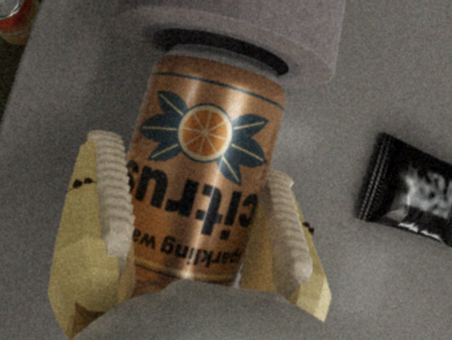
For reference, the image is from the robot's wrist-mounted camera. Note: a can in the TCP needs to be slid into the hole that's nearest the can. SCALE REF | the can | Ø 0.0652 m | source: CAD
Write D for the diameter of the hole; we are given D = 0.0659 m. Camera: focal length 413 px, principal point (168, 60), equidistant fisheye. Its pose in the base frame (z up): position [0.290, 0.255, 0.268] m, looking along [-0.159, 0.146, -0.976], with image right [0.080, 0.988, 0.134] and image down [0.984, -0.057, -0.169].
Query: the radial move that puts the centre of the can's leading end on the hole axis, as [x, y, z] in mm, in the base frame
[-1.4, -3.7, 3.1]
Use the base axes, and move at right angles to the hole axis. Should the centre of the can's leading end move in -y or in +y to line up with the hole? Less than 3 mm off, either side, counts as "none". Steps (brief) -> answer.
Move right ≈ -3.2 mm, along [0.34, 0.92, 0.21]
Move away from the camera ≈ -3.8 mm, along [0.07, 0.20, -0.98]
y: -3.2 × 0.92 + -3.8 × 0.2 = -3.7 mm
Final answer: -y
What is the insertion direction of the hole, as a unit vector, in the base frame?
[-0.94, 0.35, 0.00]
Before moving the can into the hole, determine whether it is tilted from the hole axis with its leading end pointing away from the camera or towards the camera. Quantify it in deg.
0°
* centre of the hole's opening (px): (220, 55)
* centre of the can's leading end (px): (225, 63)
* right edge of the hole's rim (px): (287, 72)
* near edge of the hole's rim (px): (224, 35)
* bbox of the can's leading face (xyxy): [171, 42, 279, 80]
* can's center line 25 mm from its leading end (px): (211, 113)
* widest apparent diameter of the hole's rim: 140 px
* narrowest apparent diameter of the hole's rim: 35 px
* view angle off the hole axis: 76°
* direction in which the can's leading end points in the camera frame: [0.27, -0.94, 0.19]
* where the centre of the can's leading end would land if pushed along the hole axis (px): (226, 58)
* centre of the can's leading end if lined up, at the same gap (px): (219, 59)
